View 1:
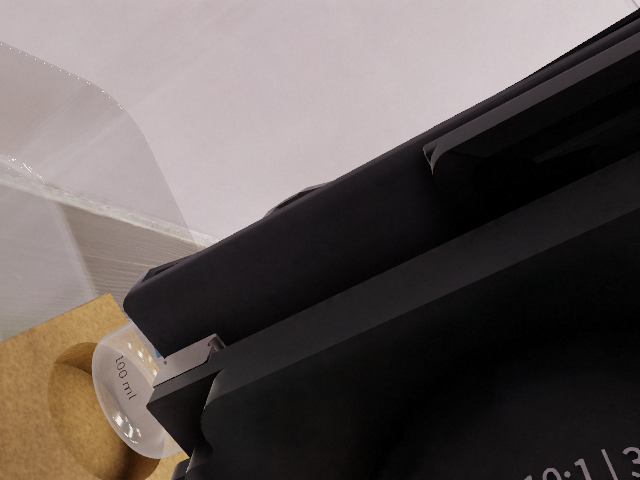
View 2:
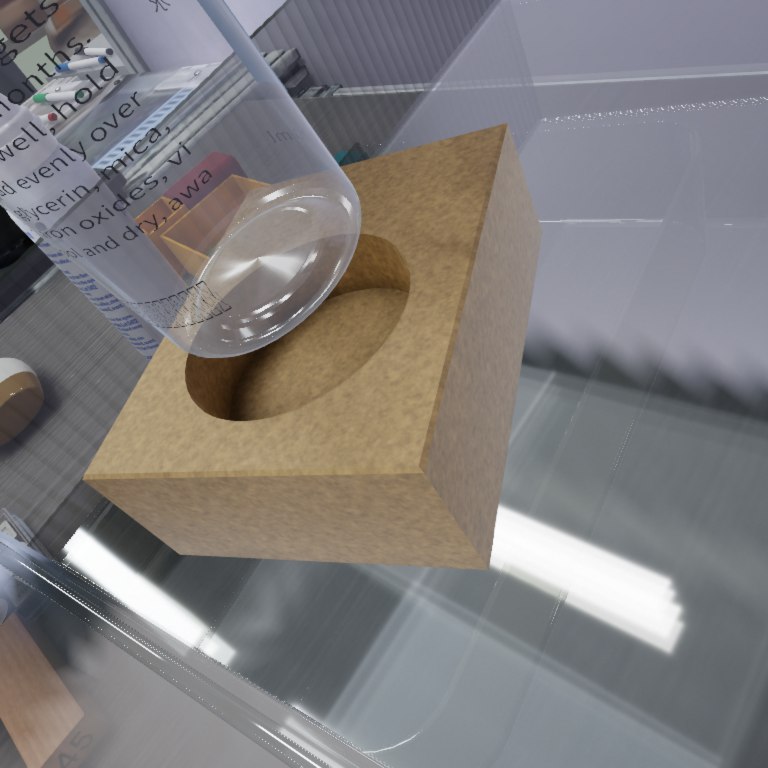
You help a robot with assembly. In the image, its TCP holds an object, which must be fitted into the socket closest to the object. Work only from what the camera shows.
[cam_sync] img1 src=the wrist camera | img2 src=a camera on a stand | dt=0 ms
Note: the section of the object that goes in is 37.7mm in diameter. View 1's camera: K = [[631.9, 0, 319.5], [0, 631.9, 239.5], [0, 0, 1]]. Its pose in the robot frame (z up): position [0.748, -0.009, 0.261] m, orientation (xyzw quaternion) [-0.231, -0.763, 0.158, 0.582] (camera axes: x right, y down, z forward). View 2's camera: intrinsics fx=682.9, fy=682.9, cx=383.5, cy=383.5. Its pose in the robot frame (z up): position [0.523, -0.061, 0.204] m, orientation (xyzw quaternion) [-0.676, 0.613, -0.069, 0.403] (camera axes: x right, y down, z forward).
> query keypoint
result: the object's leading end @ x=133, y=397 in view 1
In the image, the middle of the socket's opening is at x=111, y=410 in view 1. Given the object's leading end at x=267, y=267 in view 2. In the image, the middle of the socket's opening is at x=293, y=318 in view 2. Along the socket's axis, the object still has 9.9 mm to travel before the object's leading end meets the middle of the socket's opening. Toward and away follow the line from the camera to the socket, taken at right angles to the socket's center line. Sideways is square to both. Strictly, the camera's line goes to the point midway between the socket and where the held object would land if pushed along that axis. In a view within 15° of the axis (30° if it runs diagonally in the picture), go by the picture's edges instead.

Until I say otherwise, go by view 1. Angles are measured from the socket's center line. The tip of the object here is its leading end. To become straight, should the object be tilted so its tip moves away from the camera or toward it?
It should be tilted so its tip moves away from the camera.

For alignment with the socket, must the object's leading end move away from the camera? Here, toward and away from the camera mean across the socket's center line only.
yes

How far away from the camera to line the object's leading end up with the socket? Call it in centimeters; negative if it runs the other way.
+0.19
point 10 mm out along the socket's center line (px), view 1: x=137, y=394
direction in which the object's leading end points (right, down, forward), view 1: [-0.86, 0.49, 0.13]
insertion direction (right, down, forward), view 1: [-0.82, 0.51, 0.27]
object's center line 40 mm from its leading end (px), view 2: x=67, y=55
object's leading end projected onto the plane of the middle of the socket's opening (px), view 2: x=297, y=310
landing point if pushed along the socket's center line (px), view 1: x=107, y=412

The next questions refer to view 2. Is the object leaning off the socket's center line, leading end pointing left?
no
